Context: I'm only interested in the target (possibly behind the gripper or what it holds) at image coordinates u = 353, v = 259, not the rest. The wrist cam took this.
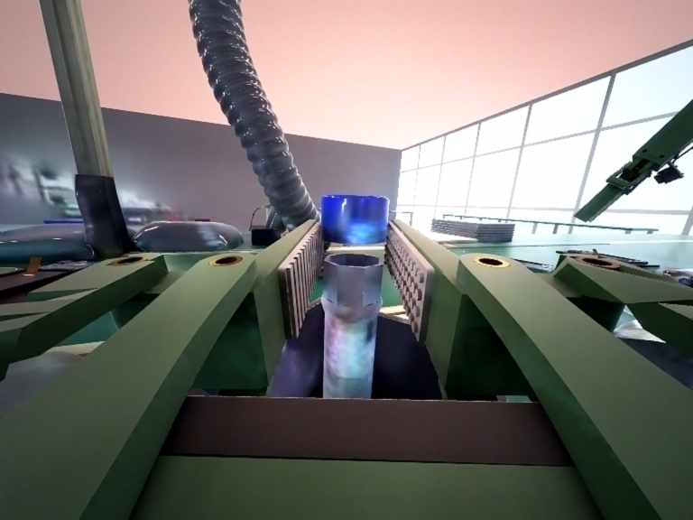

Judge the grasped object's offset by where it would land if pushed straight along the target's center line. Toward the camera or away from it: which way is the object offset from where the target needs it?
Away

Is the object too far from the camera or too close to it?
Too far from the camera, by 15 mm.

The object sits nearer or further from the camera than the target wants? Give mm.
Further, 15 mm.

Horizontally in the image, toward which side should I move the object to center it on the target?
The right.

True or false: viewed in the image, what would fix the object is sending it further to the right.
True
